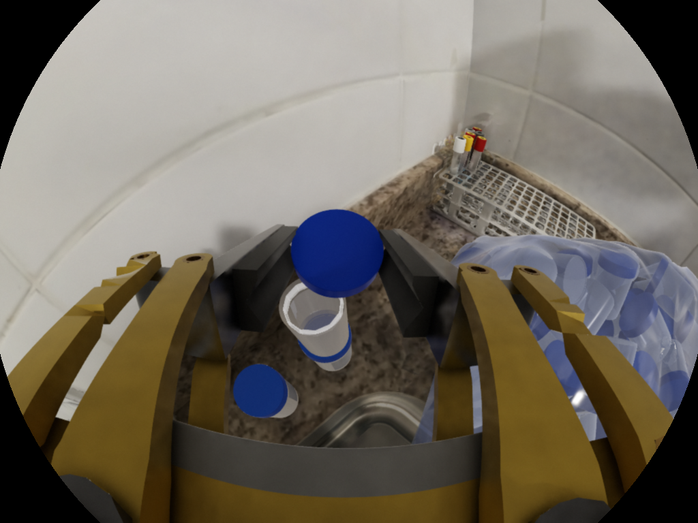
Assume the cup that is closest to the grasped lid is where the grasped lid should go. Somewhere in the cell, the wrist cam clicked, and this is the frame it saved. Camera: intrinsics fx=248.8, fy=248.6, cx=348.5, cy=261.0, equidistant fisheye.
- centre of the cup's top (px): (312, 304)
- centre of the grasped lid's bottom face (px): (336, 255)
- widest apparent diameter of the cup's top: 60 px
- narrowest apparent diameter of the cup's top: 52 px
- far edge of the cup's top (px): (306, 280)
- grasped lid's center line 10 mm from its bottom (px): (337, 246)
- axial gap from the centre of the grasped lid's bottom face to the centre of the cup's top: 40 mm
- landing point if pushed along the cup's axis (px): (344, 294)
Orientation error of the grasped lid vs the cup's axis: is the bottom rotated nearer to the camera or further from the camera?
further
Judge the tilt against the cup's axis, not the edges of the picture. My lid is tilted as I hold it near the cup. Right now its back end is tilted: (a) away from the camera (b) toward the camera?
b
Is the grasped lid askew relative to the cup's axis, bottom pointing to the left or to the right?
left
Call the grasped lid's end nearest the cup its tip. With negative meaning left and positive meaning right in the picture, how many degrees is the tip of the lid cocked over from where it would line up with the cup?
-4.0°
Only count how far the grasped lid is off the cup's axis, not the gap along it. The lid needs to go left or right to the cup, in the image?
Left
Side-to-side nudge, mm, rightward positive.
-21 mm
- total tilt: 15.4 degrees
